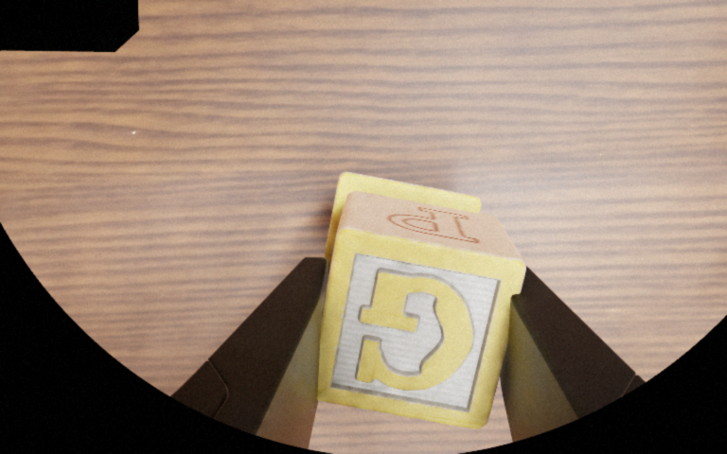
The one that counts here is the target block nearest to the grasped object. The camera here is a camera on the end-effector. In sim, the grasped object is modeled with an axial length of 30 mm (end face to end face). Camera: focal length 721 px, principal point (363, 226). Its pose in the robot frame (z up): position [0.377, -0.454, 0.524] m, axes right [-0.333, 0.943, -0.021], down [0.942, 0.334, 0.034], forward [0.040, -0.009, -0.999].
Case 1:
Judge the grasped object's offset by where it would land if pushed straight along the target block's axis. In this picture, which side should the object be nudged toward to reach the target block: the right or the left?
It should be nudged toward the left.
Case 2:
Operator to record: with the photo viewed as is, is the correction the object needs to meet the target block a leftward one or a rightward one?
Leftward
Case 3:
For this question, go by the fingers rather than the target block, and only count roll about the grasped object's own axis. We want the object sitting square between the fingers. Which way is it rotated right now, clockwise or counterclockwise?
Right now it's rotated clockwise, by 9°.
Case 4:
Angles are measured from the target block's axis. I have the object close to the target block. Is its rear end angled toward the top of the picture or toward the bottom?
Bottom
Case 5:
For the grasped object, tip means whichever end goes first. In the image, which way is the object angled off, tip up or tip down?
Tip up
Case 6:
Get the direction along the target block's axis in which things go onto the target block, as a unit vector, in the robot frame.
[0.00, 0.00, -1.00]
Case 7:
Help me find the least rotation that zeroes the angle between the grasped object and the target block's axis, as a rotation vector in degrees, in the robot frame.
[3, -12, 0]
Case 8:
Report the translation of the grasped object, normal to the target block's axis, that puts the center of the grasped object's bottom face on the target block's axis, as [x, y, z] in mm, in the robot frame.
[-2.6, -3.2, 0.0]
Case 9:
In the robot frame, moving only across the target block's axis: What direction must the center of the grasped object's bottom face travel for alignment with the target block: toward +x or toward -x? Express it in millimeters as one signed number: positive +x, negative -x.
-2.6
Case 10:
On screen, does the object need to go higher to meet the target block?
Yes
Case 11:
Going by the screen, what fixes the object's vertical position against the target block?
Bring it higher
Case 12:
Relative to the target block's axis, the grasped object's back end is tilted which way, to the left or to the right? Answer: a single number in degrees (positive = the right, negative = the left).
-1
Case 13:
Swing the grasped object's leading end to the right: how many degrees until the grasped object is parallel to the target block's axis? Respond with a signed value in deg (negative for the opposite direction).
-1
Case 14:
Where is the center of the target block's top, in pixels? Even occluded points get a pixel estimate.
(397, 255)
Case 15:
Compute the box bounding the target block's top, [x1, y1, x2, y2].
[312, 169, 484, 340]
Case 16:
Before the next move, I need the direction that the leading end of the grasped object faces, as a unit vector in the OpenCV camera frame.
[0.03, -0.24, 0.97]
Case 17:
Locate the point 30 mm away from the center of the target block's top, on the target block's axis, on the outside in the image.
(402, 268)
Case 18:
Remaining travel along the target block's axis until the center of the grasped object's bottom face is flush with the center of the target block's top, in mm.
Unclear when looking along the axis: roughly 0 to 12 mm. A side view would help.
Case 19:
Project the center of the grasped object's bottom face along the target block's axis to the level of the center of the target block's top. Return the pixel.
(408, 272)
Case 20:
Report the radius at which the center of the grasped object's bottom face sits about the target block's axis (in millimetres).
4.1 mm
